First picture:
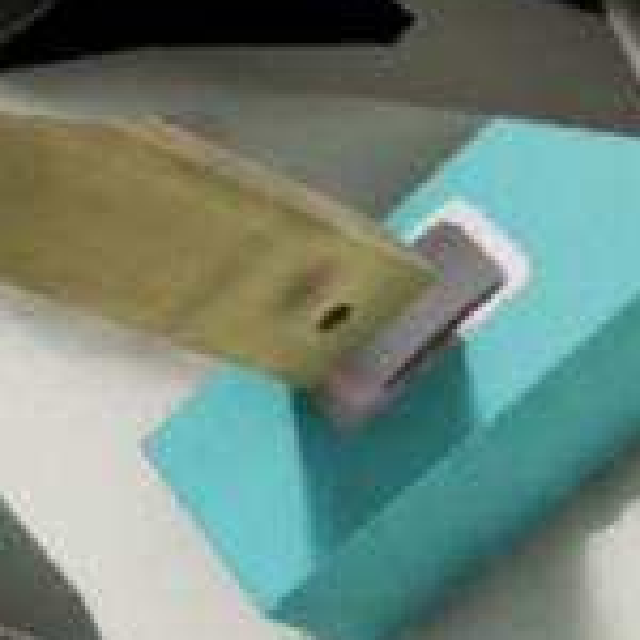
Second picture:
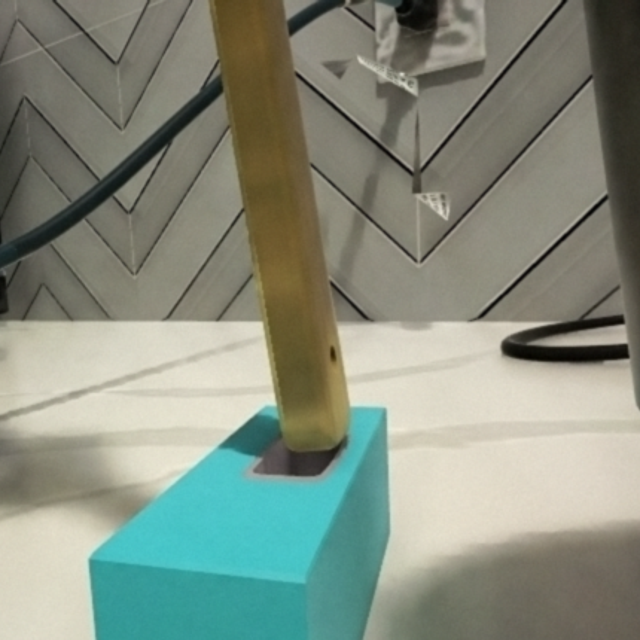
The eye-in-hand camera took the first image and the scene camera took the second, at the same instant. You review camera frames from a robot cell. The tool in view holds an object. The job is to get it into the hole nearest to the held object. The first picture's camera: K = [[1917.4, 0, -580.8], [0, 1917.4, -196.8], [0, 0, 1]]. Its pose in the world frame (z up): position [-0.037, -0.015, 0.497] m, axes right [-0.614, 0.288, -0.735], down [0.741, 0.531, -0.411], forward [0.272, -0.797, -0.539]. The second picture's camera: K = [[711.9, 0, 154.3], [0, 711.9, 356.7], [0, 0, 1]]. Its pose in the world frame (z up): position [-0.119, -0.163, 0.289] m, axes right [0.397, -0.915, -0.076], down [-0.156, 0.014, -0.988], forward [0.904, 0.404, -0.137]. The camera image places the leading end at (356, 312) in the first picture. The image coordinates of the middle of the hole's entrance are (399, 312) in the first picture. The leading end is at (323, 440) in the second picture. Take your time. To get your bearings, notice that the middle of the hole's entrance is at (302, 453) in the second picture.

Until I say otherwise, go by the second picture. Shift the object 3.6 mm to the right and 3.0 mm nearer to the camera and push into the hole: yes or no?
No. That move goes the wrong way. Tilt the object's tail end 6° to the right and 2° nearer to the camera, pivoting on its leading end. Shift the object 3.6 mm to the left and 3.0 mm nearer to the camera. Then guide it straight in.
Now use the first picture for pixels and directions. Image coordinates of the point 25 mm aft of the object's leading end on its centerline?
(271, 275)
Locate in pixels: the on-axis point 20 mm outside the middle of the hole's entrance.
(322, 267)
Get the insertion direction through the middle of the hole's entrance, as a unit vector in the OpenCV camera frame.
[0.73, 0.41, 0.54]
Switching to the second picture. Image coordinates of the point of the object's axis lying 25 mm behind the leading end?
(300, 300)
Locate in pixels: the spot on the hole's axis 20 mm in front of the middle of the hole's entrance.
(296, 338)
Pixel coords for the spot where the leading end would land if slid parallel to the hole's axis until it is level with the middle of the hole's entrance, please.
(323, 447)
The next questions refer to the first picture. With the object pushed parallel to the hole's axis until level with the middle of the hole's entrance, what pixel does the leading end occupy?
(361, 314)
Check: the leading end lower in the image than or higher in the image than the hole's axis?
lower
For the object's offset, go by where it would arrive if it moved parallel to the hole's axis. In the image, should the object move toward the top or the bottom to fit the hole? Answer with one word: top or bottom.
top
